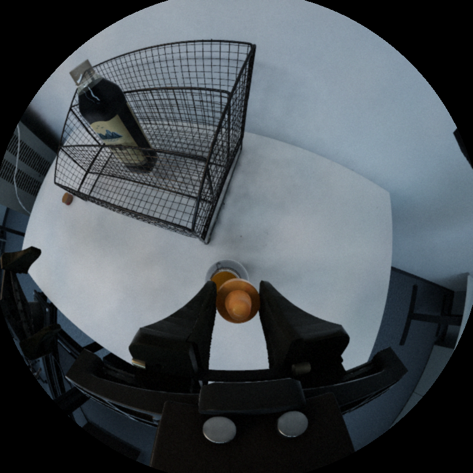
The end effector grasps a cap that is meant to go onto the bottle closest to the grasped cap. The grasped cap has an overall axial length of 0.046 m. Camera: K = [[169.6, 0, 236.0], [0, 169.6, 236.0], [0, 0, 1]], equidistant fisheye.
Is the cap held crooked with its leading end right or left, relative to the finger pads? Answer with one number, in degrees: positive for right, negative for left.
0
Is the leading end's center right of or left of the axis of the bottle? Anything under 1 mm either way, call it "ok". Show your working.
Leading end at [237, 298], bottle at [224, 286]
Gap along the axis ≈ 15.8 mm
Pushed straight on, it lands at [236, 295]
Its miss has a component of 11.7 px right
Scale that way ≈ 1.17 px/mm
Offset = 11.7 / 1.17 = 10.0 mm
Answer: Right
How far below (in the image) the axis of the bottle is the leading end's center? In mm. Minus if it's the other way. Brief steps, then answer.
Leading end at [237, 298], bottle at [224, 286]
Gap along the axis ≈ 15.8 mm
Pushed straight on, it lands at [236, 295]
Its miss has a component of 9.2 px down in the image
Scale that way ≈ 1.14 px/mm
Offset = 9.2 / 1.14 = 8.1 mm
Answer: 8.1
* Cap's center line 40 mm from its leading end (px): [239, 309]
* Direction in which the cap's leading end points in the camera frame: [-0.02, 0.21, 0.98]
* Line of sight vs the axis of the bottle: 6 degrees
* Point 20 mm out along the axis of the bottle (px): [223, 288]
